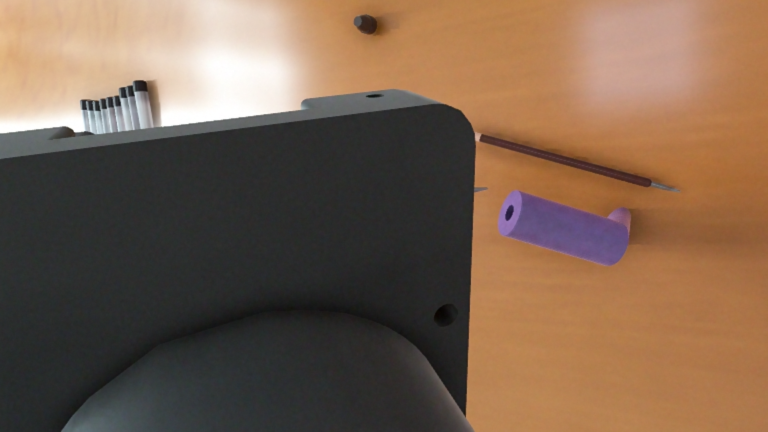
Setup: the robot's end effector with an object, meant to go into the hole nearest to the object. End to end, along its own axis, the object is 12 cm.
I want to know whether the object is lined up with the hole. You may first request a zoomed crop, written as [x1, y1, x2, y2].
[450, 140, 550, 240]
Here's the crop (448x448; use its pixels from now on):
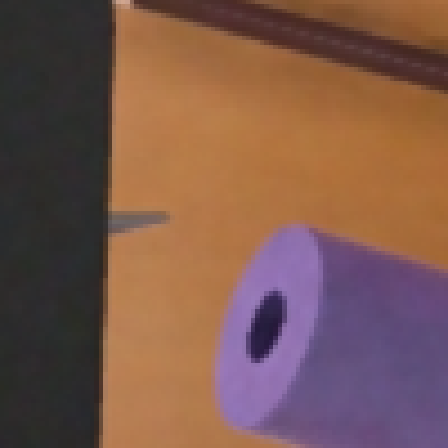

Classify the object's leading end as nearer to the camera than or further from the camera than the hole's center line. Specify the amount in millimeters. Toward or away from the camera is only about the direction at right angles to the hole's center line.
further, 8.0 mm

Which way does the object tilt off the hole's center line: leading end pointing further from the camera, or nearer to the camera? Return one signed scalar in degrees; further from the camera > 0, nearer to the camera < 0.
5

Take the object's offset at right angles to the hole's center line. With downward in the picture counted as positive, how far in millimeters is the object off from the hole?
-6.4 mm

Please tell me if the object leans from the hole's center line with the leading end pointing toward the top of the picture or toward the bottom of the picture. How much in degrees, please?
up, 22°

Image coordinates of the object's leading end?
(171, 216)

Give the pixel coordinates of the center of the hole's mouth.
(266, 326)

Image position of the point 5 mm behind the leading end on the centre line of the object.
(115, 222)

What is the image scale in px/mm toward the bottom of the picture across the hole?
12.5

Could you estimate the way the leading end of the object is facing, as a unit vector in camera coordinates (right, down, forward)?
[0.98, -0.12, 0.19]

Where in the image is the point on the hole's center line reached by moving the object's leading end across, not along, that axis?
(181, 301)
